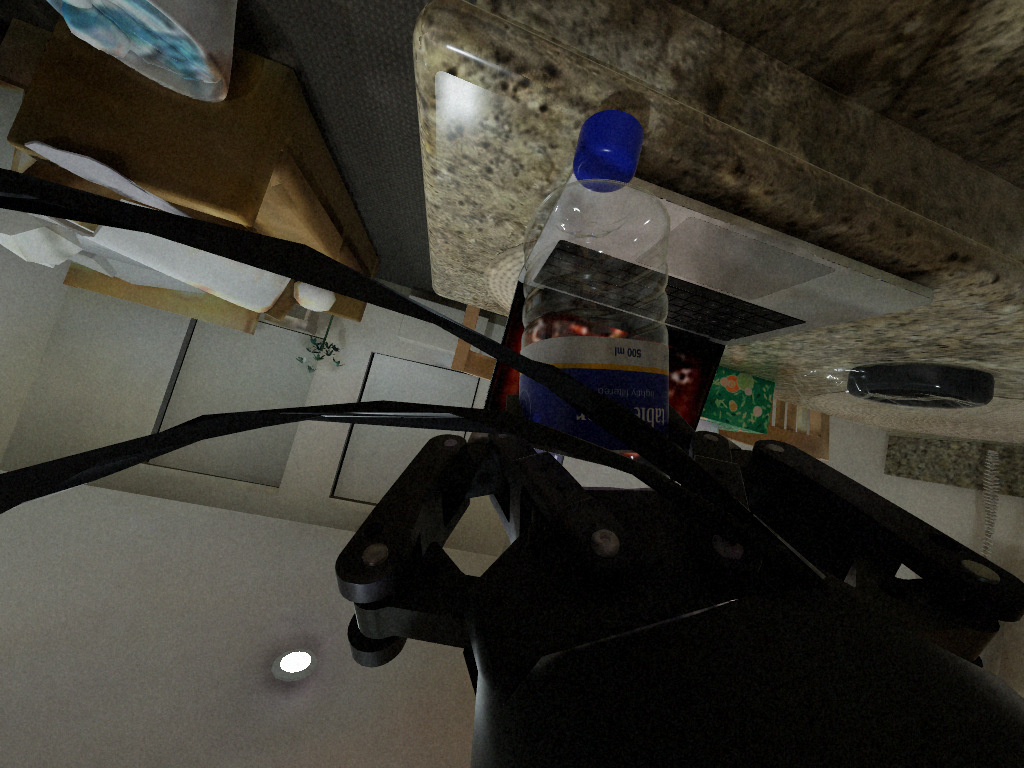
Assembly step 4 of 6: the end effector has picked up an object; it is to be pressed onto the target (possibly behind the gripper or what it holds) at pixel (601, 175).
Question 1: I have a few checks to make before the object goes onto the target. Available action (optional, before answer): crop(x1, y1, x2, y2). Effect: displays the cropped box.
crop(410, 140, 760, 490)
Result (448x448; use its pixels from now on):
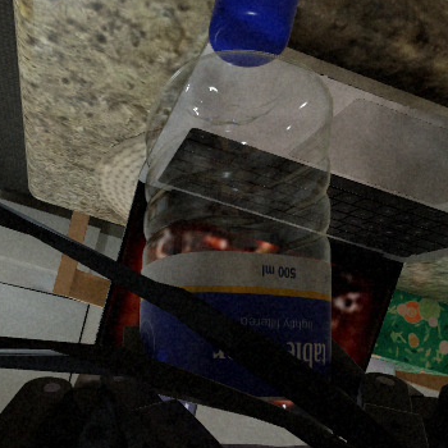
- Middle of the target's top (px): (245, 45)
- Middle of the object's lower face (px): (233, 94)
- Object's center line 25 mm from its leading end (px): (231, 159)
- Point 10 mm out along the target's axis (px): (239, 69)
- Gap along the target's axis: 22 mm
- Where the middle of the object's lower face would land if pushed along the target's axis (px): (246, 39)
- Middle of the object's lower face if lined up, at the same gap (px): (232, 99)

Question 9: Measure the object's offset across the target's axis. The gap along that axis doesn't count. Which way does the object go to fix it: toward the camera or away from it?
Away from the camera, 3 mm.

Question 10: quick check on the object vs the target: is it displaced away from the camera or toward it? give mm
toward the camera, 3 mm

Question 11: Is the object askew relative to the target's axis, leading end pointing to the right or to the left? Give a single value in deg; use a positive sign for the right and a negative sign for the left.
-12

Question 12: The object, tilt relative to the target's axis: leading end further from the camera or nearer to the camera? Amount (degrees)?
2° nearer

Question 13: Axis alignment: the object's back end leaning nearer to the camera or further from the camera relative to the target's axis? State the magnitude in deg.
2° further
